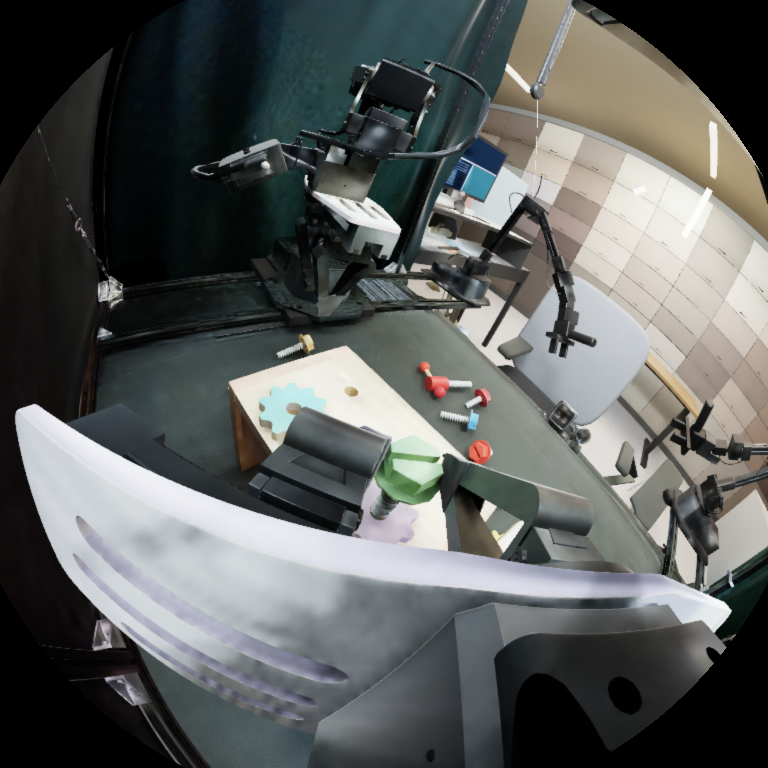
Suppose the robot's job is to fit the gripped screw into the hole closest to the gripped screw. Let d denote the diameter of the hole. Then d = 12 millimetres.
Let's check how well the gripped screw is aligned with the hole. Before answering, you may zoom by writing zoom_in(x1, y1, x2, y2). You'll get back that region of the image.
zoom_in(330, 450, 430, 550)
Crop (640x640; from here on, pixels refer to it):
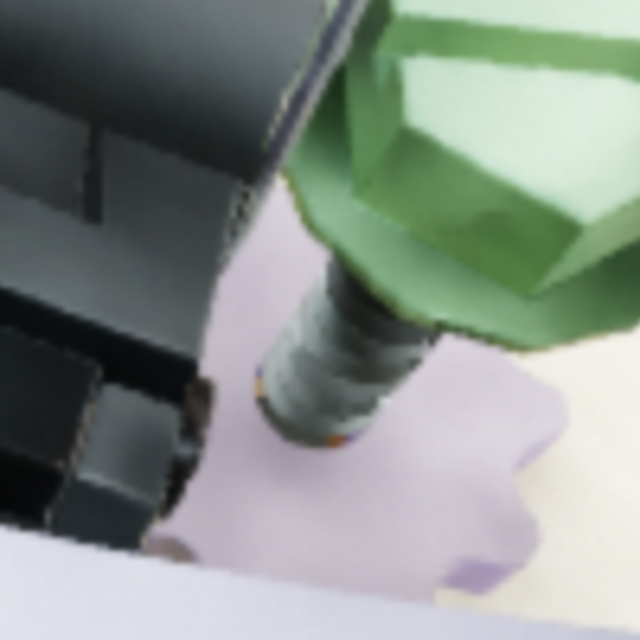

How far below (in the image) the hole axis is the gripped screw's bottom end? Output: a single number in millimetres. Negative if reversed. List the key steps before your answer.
Lower end at (313, 385), hole at (315, 392)
Gap along the axis ≈ 5.8 mm
Pushed straight in, it lands at (295, 408)
Its miss has a component of 18.9 px toward the bottom of the picture
Scale that way ≈ 9.31 px/mm
Offset = 18.9 / 9.31 = 2.0 mm
Answer: 2.0

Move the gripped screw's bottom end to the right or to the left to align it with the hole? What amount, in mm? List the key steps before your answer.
Lower end at (313, 385), hole at (315, 392)
Gap along the axis ≈ 5.8 mm
Pushed straight in, it lands at (295, 408)
Its miss has a component of 19.9 px to the left
Scale that way ≈ 10.13 px/mm
Offset = 19.9 / 10.13 = 2.0 mm
Answer: 2.0 mm right

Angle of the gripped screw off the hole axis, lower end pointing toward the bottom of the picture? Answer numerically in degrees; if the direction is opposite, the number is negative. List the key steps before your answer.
Lower end at (313, 385)
50 mm back along its center line: (510, 109)
If it were straight, that would be at (512, 118)
The difference has a component of 8.4 px toward the top of the picture
At about 11.51 px/mm, that's 8.4 / 11.51 = 0.7 mm
Its top leans asin(0.7 / 50) = 1° that way, so its lower end points toward the bottom of the picture
Answer: 1
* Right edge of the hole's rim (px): (375, 399)
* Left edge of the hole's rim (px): (254, 384)
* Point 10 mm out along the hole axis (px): (347, 351)
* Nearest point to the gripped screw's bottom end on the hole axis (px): (333, 369)
